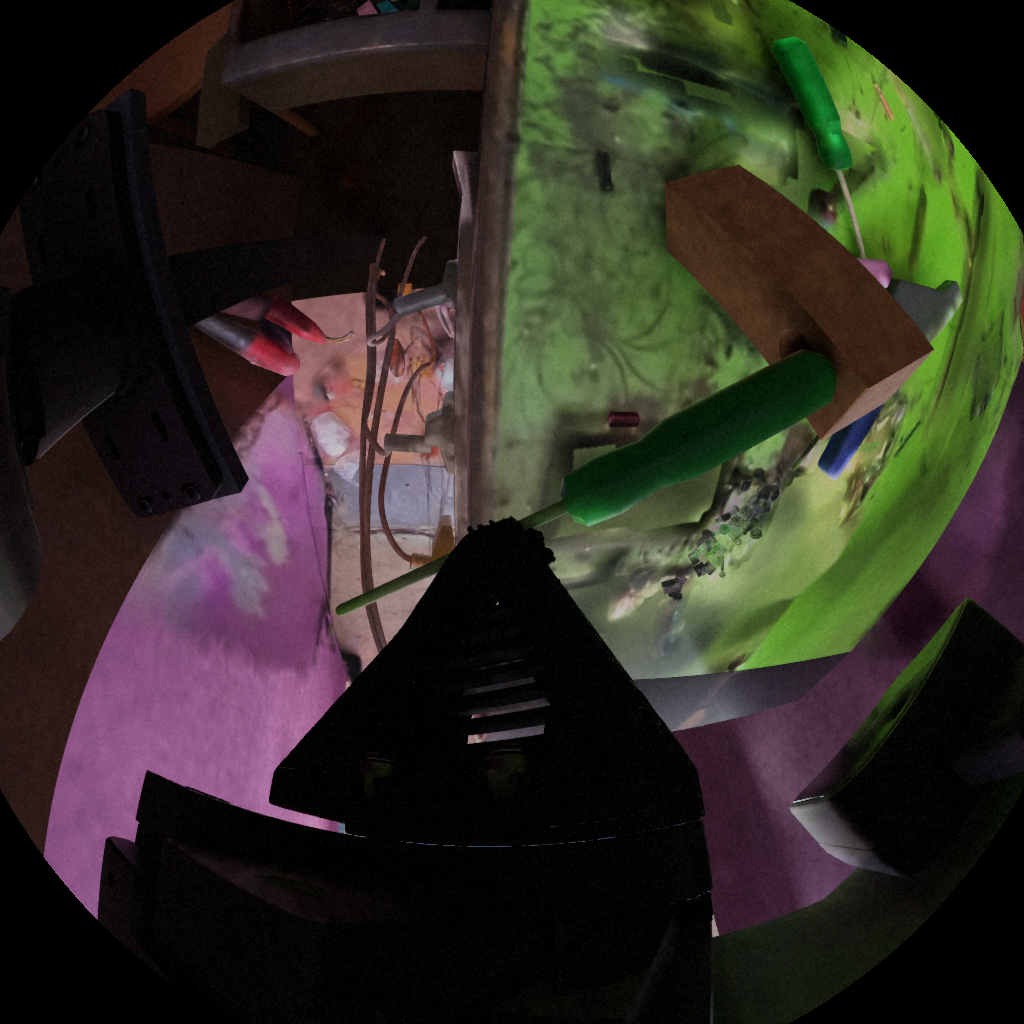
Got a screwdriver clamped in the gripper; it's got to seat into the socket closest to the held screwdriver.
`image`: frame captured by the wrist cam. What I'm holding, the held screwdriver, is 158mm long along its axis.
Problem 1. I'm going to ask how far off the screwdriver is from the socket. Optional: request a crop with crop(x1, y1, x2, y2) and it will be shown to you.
crop(700, 240, 960, 500)
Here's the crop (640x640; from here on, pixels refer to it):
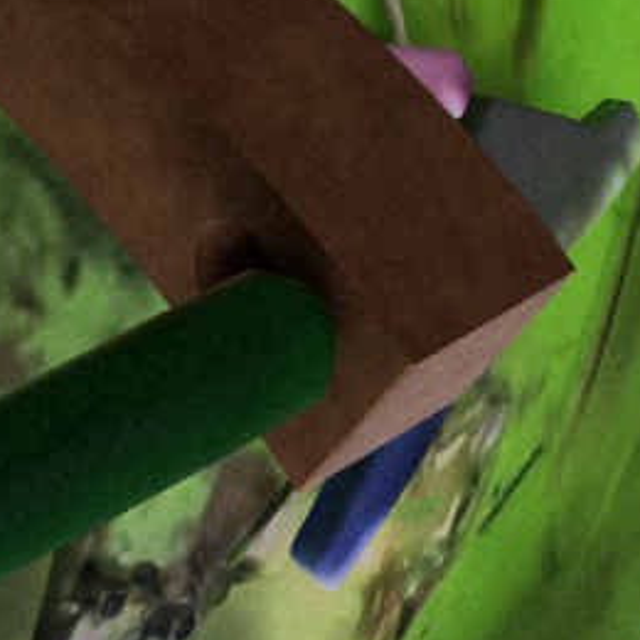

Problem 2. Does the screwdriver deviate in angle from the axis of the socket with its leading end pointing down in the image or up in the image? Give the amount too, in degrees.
1° up
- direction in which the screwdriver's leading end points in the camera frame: [0.87, -0.44, -0.20]

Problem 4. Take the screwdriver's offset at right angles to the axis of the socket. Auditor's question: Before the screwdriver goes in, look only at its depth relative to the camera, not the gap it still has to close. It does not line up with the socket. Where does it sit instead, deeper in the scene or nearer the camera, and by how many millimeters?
Nearer the camera, 10.8 mm

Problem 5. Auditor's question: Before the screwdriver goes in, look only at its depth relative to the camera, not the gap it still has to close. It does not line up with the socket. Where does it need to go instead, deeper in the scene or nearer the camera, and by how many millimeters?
Deeper in the scene, 10.8 mm

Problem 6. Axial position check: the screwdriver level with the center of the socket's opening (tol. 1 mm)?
yes
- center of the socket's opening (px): (240, 289)
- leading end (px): (308, 323)
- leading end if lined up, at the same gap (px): (237, 290)
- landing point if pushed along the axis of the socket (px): (311, 322)

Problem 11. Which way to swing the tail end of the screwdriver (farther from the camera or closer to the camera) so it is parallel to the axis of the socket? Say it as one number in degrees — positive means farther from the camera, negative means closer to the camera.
-1
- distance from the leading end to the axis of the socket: 12.9 mm
